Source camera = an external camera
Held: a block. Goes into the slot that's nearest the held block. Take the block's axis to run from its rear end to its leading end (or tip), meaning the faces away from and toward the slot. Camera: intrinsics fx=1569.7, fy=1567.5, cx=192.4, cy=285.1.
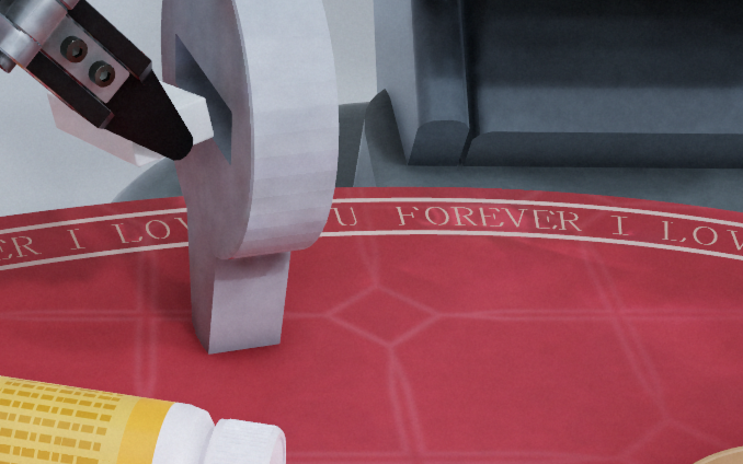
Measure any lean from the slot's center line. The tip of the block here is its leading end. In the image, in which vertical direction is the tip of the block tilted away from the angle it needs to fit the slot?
Up
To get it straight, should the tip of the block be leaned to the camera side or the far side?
Lean it 10° to the camera side.
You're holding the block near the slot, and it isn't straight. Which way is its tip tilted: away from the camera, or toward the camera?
away
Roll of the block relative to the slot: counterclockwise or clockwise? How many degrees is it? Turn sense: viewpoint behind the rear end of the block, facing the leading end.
Counterclockwise, 10°
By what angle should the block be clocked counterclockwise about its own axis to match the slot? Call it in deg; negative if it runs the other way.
-10
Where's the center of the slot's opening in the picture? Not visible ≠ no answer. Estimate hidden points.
(202, 96)
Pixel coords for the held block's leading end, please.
(164, 99)
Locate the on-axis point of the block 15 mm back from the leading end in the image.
(115, 118)
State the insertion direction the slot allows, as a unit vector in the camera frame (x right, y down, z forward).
[0.96, -0.13, 0.24]
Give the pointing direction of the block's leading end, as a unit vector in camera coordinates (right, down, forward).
[0.85, -0.39, 0.36]
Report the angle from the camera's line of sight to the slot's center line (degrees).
75°
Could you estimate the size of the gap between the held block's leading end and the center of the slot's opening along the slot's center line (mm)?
10.2 mm
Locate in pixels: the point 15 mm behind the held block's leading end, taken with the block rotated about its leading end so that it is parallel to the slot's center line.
(109, 104)
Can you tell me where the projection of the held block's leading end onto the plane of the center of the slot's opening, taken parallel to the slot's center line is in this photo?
(201, 95)
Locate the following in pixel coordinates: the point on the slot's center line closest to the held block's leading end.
(165, 100)
